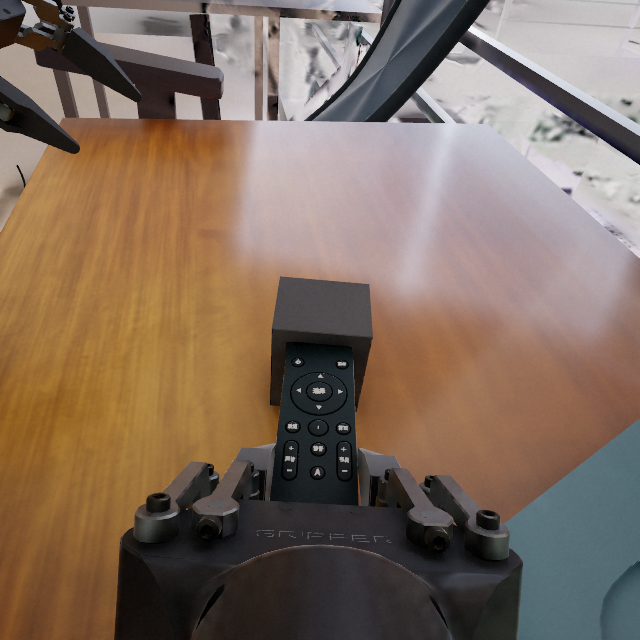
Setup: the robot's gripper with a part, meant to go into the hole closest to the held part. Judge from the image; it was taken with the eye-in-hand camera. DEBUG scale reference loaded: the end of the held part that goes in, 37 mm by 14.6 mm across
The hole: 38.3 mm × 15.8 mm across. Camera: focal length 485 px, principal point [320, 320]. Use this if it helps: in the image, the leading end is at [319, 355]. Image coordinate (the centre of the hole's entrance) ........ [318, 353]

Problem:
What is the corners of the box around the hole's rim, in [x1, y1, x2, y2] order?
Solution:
[285, 341, 353, 364]
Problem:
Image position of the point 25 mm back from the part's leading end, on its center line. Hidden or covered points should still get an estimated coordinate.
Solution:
[318, 387]
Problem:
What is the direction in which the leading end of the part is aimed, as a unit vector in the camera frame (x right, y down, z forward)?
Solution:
[0.03, -0.64, 0.77]
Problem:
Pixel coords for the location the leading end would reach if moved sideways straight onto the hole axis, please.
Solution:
[318, 355]
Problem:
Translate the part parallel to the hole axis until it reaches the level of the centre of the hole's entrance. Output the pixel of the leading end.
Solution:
[319, 353]
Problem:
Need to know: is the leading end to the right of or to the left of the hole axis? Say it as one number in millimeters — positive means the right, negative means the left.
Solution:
0.7
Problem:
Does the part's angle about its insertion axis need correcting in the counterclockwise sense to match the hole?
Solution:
No.
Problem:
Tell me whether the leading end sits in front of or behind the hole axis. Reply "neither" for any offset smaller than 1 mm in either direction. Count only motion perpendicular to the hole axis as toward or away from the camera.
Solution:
neither
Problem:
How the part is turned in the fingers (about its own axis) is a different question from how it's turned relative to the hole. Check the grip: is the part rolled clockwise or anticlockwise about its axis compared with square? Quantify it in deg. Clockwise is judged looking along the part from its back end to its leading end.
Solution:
2° anticlockwise
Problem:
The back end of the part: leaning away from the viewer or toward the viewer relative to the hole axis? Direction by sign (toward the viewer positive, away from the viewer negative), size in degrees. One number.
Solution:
2
